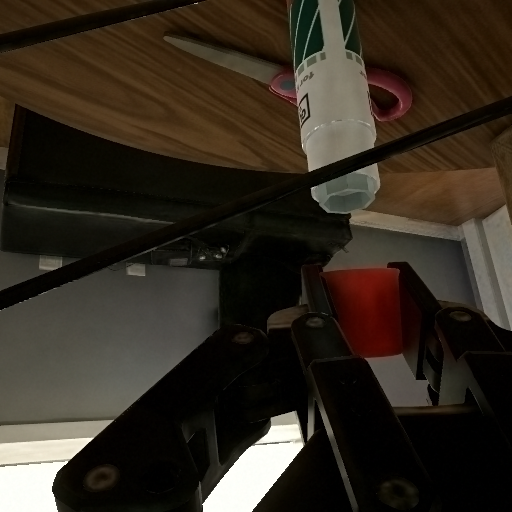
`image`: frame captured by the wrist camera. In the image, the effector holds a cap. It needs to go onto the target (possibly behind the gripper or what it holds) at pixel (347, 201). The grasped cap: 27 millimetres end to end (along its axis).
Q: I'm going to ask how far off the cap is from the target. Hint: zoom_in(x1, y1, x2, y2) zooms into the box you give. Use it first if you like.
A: zoom_in(190, 160, 490, 460)
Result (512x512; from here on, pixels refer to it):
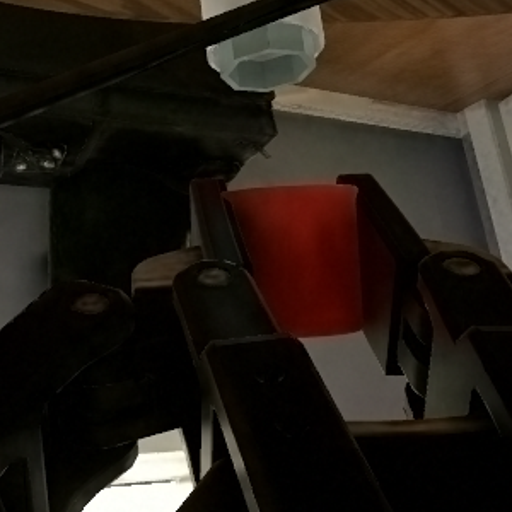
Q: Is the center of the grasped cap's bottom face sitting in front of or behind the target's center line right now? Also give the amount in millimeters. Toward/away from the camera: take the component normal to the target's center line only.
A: 1.7 mm behind
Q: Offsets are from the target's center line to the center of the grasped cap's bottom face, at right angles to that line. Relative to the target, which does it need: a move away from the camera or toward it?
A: toward
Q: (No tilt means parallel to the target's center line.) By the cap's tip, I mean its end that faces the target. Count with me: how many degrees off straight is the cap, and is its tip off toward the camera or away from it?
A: 14 degrees, toward the camera.
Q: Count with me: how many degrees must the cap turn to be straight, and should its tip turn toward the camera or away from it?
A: 14 degrees, away from the camera.
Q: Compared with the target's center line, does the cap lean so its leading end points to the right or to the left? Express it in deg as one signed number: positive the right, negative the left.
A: +4
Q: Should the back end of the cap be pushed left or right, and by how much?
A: Right, 4°
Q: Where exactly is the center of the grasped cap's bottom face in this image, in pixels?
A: (285, 190)
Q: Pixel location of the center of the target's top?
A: (268, 71)
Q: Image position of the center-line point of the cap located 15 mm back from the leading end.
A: (290, 270)
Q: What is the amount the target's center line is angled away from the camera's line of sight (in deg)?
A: 64
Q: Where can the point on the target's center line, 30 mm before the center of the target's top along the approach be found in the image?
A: (287, 214)
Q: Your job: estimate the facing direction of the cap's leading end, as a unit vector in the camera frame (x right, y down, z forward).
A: [-0.04, -0.99, 0.11]
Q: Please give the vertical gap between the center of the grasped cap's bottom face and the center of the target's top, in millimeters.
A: 24.7
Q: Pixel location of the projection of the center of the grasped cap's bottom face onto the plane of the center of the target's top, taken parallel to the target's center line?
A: (269, 74)
